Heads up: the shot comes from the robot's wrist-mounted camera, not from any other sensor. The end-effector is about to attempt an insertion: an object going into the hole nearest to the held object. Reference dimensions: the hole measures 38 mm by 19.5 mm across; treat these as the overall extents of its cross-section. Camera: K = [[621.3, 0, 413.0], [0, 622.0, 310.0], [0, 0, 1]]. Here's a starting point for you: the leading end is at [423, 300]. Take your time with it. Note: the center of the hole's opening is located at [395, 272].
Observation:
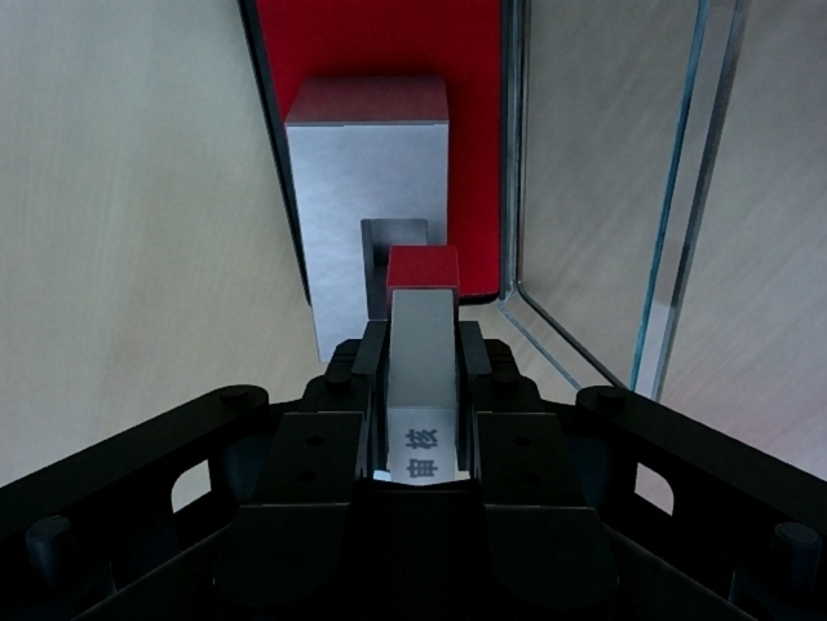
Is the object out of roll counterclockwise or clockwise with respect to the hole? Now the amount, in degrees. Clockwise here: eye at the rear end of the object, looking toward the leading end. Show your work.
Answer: Across its leading end, its midline runs from [392, 300] to [454, 300]
Matched to the hole, that would run from [392, 300] to [454, 300]
So it's rolled about 0°
Final answer: 0 degrees
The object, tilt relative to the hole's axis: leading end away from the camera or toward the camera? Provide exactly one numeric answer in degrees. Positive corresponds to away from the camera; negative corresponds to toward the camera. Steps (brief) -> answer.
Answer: If it were straight, the object would be seen about 37° from end-on
It's seen about 33° from end-on
Its rear end leans 37 - 33 = 4° toward the camera, so its leading end points away from the camera
Final answer: 4
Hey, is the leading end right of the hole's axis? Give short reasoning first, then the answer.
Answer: Leading end at [423, 300], hole at [395, 272]
Gap along the axis ≈ 14.2 mm
Pushed straight in, it lands at [423, 273]
Its miss has a component of 27.5 px right
Scale that way ≈ 3.21 px/mm
Offset = 27.5 / 3.21 = 8.6 mm
Final answer: Yes
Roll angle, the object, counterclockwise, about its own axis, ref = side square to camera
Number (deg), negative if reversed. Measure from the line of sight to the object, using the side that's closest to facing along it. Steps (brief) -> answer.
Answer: Across its leading end, its midline runs from [392, 300] to [454, 300]
Square to the camera, that would run from [392, 300] to [454, 301]
So it's rolled about 1° counterclockwise
Final answer: 1
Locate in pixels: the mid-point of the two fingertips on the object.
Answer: [423, 367]
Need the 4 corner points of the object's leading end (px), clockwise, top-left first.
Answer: [390, 245], [456, 244], [453, 350], [394, 350]
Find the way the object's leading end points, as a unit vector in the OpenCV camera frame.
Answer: [0.02, -0.55, 0.83]
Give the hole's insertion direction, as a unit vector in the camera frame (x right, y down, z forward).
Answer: [0.01, -0.61, 0.79]
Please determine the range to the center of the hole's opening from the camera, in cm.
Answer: 19.4 cm
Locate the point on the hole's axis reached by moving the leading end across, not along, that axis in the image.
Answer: [394, 299]
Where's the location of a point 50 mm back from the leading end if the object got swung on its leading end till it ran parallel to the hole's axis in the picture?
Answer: [425, 431]
